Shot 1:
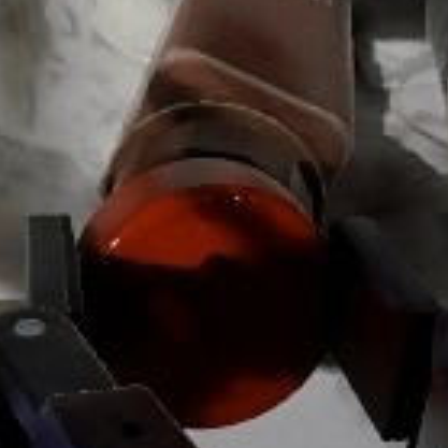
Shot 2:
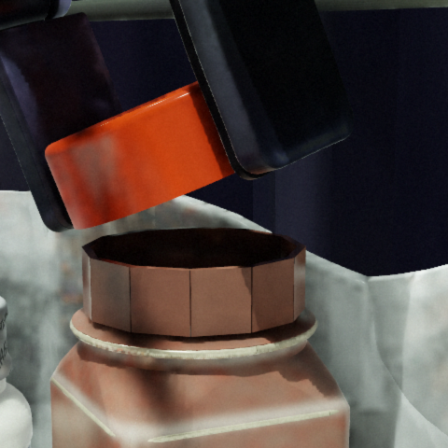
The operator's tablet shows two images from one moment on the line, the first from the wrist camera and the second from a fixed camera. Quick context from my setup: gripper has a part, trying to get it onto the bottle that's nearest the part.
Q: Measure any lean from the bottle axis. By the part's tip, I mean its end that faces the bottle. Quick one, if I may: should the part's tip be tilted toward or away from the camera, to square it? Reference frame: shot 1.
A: Toward
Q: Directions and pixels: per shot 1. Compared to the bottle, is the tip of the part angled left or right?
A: Left.
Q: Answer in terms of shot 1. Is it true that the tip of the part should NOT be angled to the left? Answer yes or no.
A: yes
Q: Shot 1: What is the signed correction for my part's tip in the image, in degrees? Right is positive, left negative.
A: 15°
